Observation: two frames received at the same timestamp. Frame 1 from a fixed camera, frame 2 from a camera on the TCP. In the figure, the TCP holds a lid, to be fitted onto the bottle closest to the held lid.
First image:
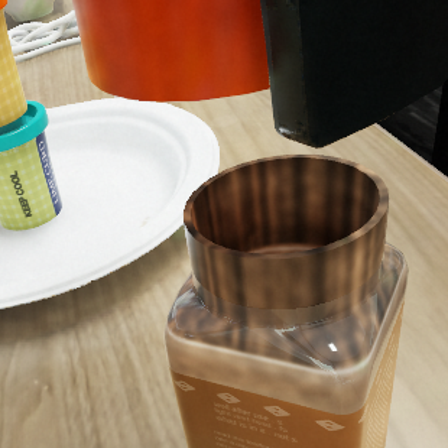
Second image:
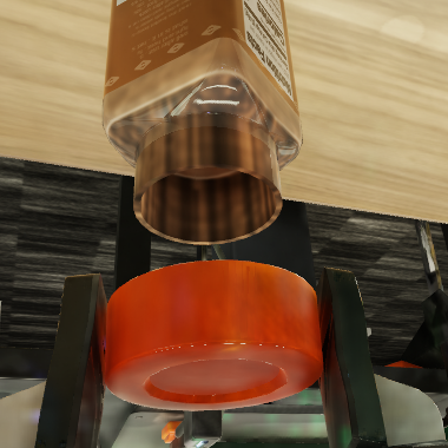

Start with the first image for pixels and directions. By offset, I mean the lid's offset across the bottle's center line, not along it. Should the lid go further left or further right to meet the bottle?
right

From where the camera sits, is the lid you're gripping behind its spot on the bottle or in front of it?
In front

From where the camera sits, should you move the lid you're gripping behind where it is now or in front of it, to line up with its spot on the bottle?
Behind

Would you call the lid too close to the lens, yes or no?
Yes
